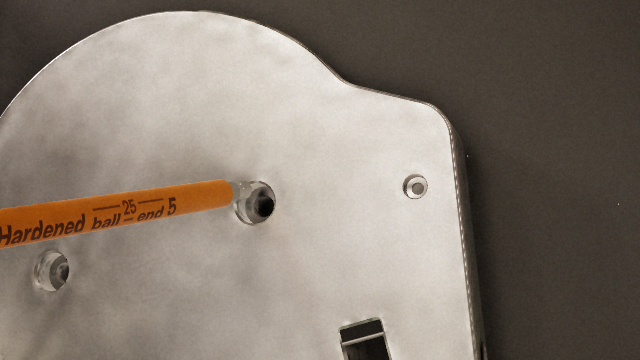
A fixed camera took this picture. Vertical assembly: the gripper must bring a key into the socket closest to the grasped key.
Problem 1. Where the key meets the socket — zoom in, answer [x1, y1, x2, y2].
[160, 120, 290, 250]
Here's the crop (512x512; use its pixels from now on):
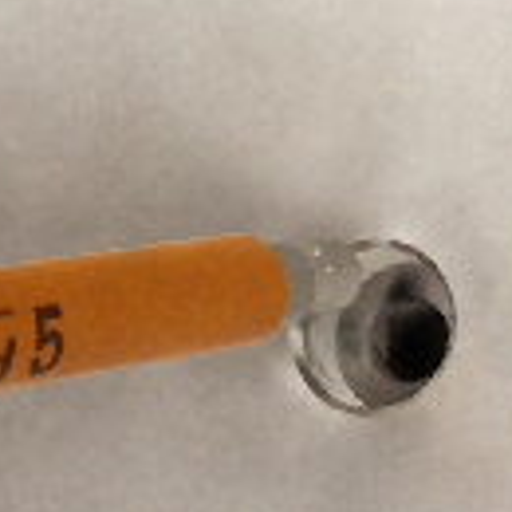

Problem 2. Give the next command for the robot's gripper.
Swing the key's tail end 17° toward the top of the picture and 6° nearer to the camera, pivoting on its leading end. Shift the key 2.9 mm toward the bottom of the picture and 2.3 mm nearer to the camera. Then guide it straight in.

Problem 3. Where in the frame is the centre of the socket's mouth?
(372, 327)

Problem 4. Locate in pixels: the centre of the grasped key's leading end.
(340, 273)

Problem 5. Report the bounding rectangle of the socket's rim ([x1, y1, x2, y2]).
[298, 246, 448, 408]

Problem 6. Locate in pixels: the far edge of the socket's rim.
(303, 301)

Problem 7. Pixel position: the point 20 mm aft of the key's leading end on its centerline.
(164, 300)

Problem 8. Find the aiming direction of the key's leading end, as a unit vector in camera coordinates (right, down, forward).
[0.50, -0.08, 0.86]

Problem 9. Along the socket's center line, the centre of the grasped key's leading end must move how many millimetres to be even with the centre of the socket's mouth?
3.3 mm

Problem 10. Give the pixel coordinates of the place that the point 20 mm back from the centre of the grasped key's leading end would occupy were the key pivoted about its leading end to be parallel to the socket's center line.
(215, 224)

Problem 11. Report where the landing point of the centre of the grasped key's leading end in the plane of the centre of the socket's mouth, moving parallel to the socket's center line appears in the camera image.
(359, 280)

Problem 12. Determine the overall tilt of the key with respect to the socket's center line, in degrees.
18
